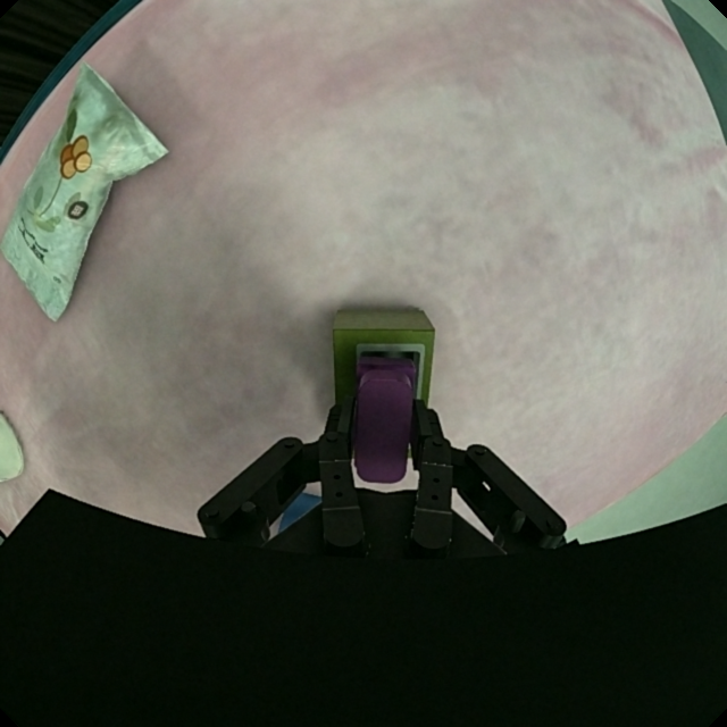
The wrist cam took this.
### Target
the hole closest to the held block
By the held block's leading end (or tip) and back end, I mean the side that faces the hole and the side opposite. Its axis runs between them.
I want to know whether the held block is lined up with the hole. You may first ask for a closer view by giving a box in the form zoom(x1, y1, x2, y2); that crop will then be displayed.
zoom(270, 320, 460, 510)
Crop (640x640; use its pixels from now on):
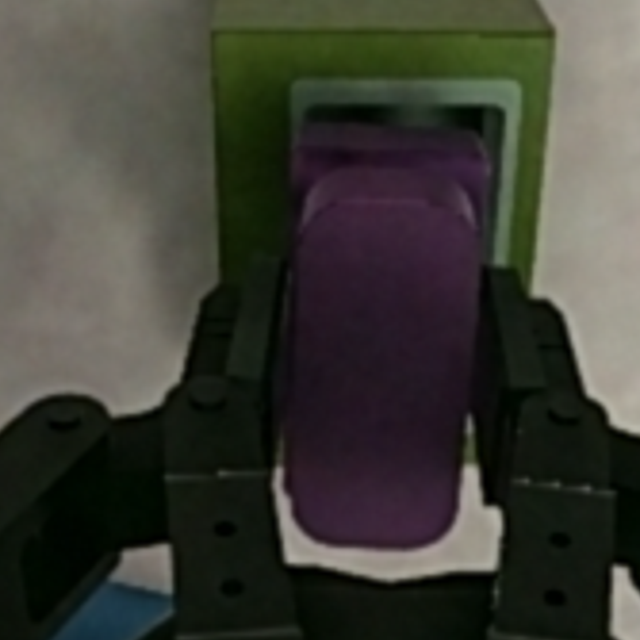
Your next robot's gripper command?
Tilt the held block's back end 11 degrees away from the camera, pivoting on its leading end. Shift the held block 4.0 mm right. Then push it straight in.
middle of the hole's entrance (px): (399, 273)
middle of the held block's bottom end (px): (379, 298)
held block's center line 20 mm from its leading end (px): (380, 342)
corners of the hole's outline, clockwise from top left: (304, 104), (506, 104), (478, 415), (303, 417)
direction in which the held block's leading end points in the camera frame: [0.04, -0.23, 0.97]
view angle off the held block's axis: 21 degrees
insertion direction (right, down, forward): [-0.01, -0.41, 0.91]
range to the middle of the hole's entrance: 21.3 cm
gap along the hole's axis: 7.7 mm
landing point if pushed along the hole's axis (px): (377, 275)
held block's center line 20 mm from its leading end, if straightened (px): (386, 363)
